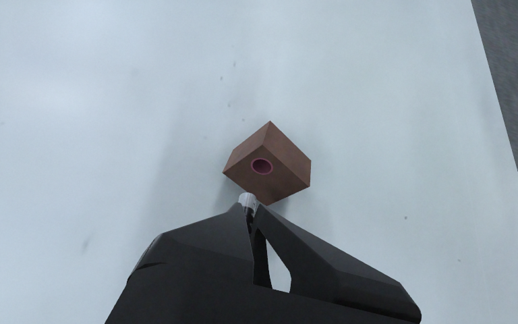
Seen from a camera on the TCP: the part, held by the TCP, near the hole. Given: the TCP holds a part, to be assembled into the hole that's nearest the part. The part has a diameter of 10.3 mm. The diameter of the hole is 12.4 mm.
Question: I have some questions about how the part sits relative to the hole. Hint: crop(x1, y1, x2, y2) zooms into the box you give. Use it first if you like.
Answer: crop(200, 130, 300, 230)
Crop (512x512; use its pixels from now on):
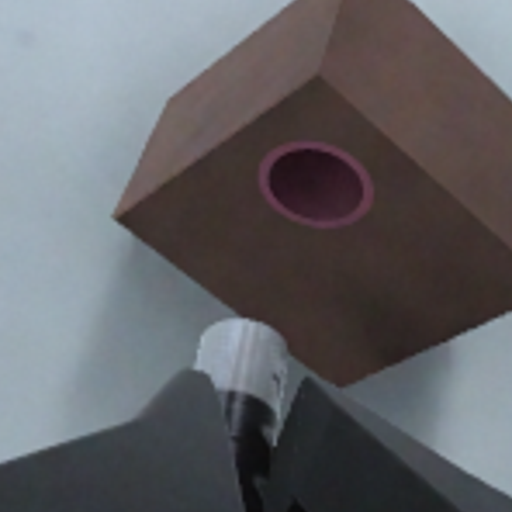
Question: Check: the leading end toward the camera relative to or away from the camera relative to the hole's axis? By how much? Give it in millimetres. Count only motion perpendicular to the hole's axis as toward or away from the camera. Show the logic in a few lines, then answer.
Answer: Leading end at [246, 339], hole at [315, 185]
Gap along the axis ≈ 21.5 mm
Pushed straight in, it lands at [286, 212]
Its miss has a component of 34.1 px away from the camera
Scale that way ≈ 5.41 px/mm
Offset = 34.1 / 5.41 = 6.3 mm
Answer: Away, 6.3 mm
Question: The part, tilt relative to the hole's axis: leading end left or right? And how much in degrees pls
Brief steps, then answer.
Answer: Leading end at [246, 339]
10 mm back along its center line: [232, 411]
If it were straight, that would be at [224, 409]
The difference has a component of 8.8 px right
At about 9.03 px/mm, that's 8.8 / 9.03 = 1.0 mm
Its back end leans asin(1.0 / 10) = 6° that way, so its leading end points left
Answer: Left, 6°
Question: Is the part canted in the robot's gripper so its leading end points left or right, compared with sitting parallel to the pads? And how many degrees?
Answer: 0°
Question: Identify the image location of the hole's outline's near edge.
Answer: [326, 151]
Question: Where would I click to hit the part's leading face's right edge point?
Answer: [288, 349]
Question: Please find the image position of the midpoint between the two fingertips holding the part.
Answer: [235, 426]
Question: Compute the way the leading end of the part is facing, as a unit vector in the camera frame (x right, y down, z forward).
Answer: [0.11, -0.69, 0.72]
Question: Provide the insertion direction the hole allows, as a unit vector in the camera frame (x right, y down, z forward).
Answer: [0.21, -0.66, 0.72]
